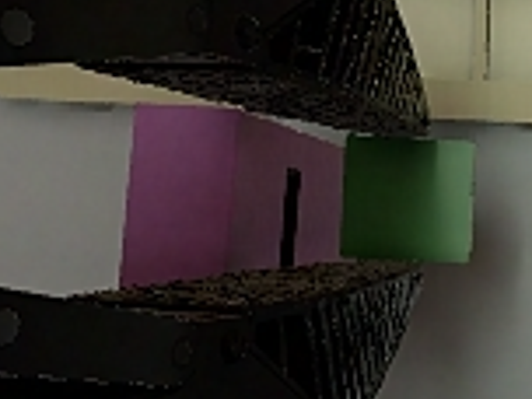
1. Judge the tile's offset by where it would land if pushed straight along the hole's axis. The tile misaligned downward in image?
No
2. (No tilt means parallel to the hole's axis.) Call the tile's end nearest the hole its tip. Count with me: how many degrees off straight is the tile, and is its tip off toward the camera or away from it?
7.7 degrees, toward the camera.
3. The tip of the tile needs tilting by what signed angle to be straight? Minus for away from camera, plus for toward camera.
-7.7°
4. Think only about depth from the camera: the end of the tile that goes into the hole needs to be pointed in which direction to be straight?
Away from the camera
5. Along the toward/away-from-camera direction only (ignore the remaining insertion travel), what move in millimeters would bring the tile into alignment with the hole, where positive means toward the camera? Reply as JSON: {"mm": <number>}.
{"mm": -5}
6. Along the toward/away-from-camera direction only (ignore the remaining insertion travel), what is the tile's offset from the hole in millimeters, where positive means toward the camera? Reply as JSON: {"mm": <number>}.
{"mm": 5}
